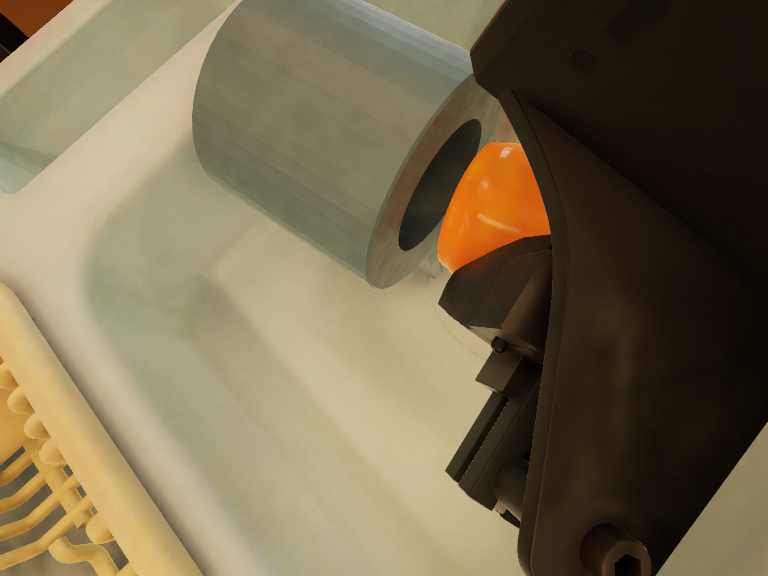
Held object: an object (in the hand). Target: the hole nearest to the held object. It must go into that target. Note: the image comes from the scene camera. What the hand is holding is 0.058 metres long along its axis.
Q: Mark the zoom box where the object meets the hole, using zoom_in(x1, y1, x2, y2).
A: zoom_in(360, 50, 610, 300)
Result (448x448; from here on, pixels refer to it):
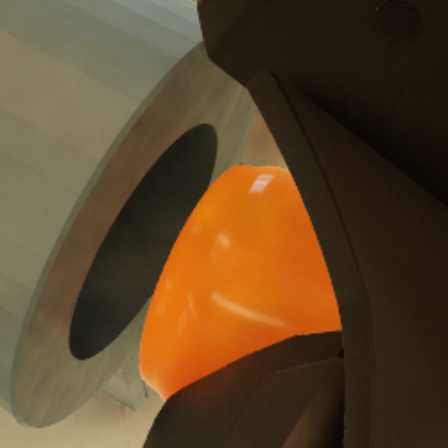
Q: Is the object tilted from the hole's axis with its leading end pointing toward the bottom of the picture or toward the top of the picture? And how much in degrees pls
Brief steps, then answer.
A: Leading end at (187, 274)
10 mm back along its center line: (258, 303)
If it were straight, that would be at (254, 312)
The difference has a component of 9.9 px toward the top of the picture
At about 8.1 px/mm, that's 9.9 / 8.1 = 1.2 mm
Its tail end leans asin(1.2 / 10) = 7° that way, so its leading end points toward the bottom of the picture
=> down, 7°
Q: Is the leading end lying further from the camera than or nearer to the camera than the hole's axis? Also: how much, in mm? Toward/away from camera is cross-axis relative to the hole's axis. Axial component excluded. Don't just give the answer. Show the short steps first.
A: Leading end at (187, 274), hole at (145, 247)
Gap along the axis ≈ 7.3 mm
Pushed straight in, it lands at (140, 247)
Its miss has a component of 4.0 px nearer to the camera
Scale that way ≈ 2.09 px/mm
Offset = 4.0 / 2.09 = 1.9 mm
=> nearer, 1.9 mm
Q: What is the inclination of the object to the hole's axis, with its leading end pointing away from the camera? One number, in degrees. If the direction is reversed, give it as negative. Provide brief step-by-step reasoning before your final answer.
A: Leading end at (187, 274)
10 mm back along its center line: (258, 303)
If it were straight, that would be at (254, 312)
The difference has a component of 0.4 px nearer to the camera
At about 1.15 px/mm, that's 0.4 / 1.15 = 0.3 mm
Its tail end leans asin(0.3 / 10) = 2° that way, so its leading end points further from the camera
=> 2
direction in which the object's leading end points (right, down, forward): [-0.84, -0.42, 0.33]
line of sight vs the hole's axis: 74°
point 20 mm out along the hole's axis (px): (275, 321)
